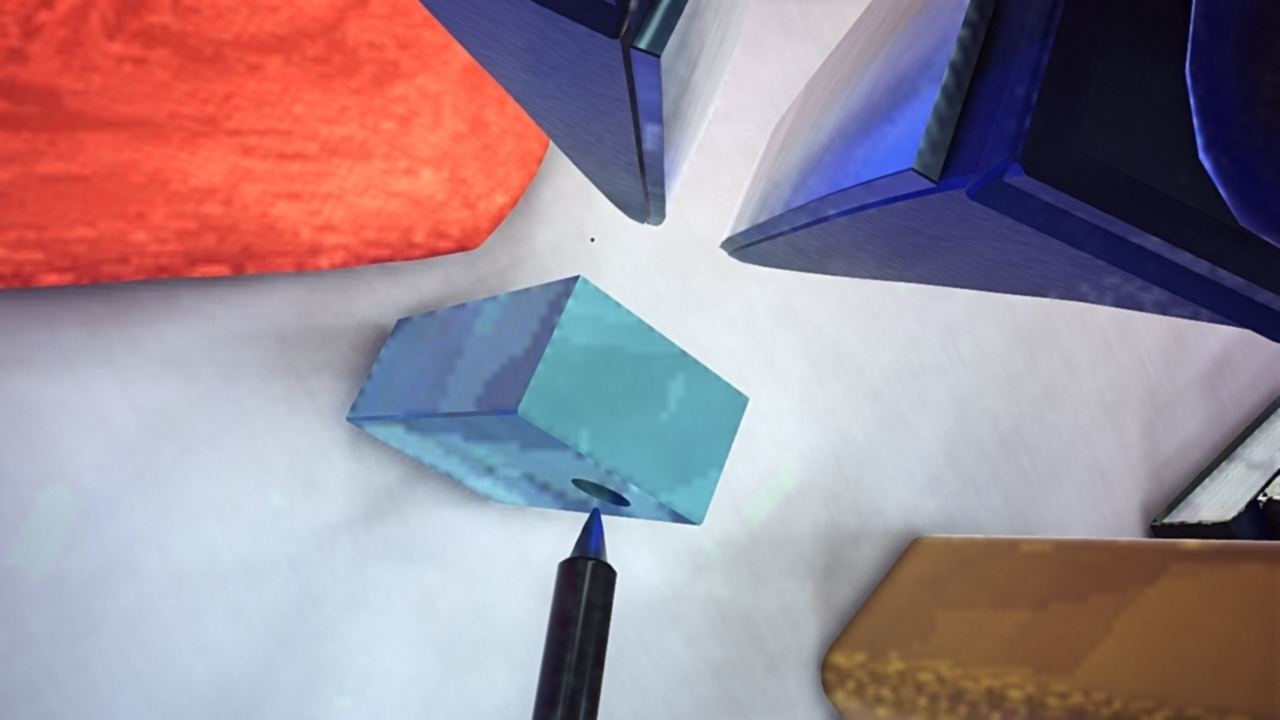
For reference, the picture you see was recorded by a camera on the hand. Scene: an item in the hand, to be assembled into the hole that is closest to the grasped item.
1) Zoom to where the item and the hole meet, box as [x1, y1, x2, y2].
[430, 430, 710, 710]
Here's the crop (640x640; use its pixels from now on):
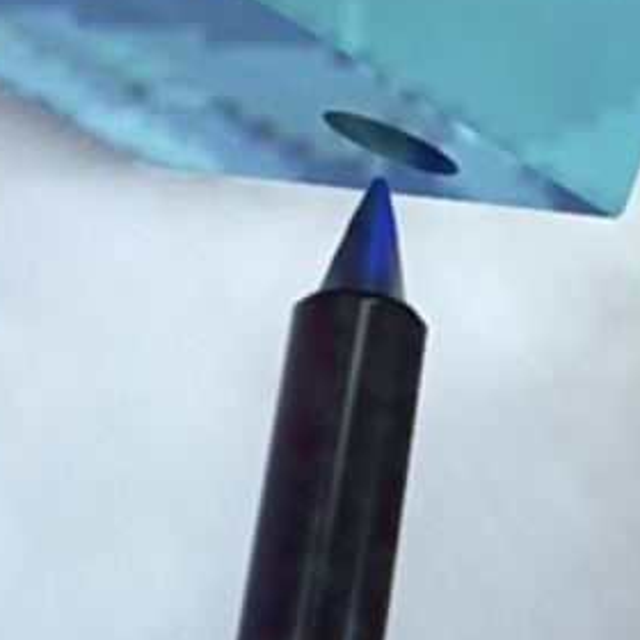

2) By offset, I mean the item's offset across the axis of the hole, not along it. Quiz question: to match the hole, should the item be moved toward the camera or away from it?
Toward it

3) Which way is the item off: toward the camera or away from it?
Away from the camera, 5 mm.

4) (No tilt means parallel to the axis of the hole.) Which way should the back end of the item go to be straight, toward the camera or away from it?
Away from the camera, by 10°.

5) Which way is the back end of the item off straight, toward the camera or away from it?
Toward the camera, by 10°.
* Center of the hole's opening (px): (390, 143)
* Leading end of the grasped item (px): (380, 179)
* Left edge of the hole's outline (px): (322, 114)
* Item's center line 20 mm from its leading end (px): (339, 449)
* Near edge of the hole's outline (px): (396, 128)
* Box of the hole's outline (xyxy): [323, 110, 458, 175]
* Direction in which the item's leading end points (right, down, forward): [0.12, -0.86, 0.49]
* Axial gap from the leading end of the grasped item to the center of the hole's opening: 2 mm
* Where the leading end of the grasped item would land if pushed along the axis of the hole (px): (389, 157)
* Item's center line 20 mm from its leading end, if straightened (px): (271, 438)
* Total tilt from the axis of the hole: 16°
